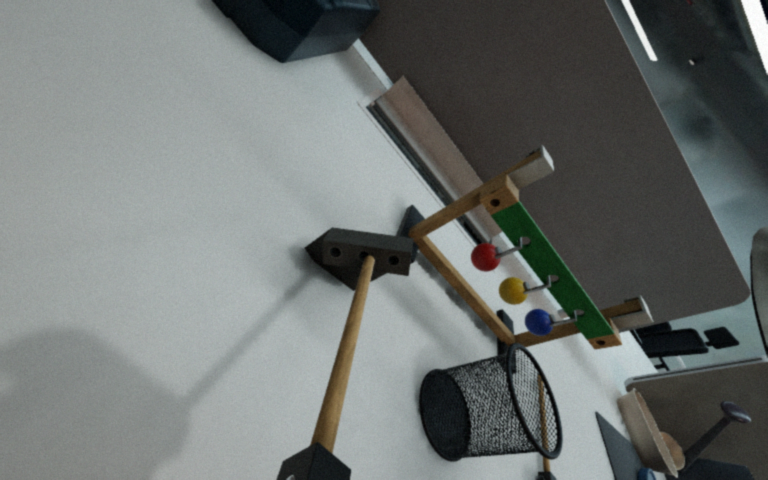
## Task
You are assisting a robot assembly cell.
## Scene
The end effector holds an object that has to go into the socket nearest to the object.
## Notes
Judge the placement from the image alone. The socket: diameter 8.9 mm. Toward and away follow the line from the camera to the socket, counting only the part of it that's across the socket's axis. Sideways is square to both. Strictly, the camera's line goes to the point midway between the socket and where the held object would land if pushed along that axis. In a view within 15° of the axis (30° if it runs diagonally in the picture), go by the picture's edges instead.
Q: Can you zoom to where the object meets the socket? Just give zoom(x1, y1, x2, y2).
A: zoom(320, 230, 420, 330)
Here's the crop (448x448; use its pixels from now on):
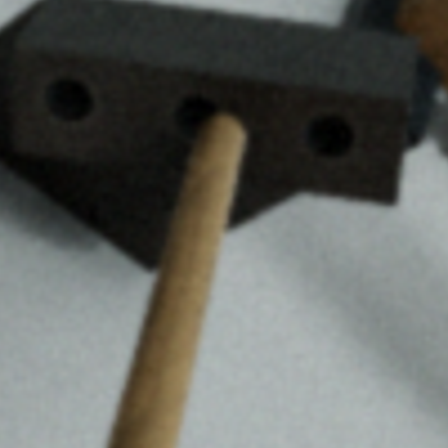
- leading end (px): [222, 132]
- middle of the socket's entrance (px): [197, 118]
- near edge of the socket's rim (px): [205, 97]
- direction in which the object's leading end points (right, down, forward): [0.07, -0.37, 0.93]
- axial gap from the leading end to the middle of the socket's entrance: 3.6 mm
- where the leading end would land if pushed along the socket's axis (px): [225, 123]
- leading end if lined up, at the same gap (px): [193, 127]
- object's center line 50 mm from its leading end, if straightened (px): [159, 299]
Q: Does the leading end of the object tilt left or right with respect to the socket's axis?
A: left
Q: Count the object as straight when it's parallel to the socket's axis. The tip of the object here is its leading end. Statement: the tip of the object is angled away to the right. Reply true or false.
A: false
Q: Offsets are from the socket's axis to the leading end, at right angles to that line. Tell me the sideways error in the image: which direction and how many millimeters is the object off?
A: Right, 4.9 mm
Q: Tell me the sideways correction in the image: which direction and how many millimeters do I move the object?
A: Left, 4.9 mm
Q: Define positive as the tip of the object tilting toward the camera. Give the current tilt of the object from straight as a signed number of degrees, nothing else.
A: -4
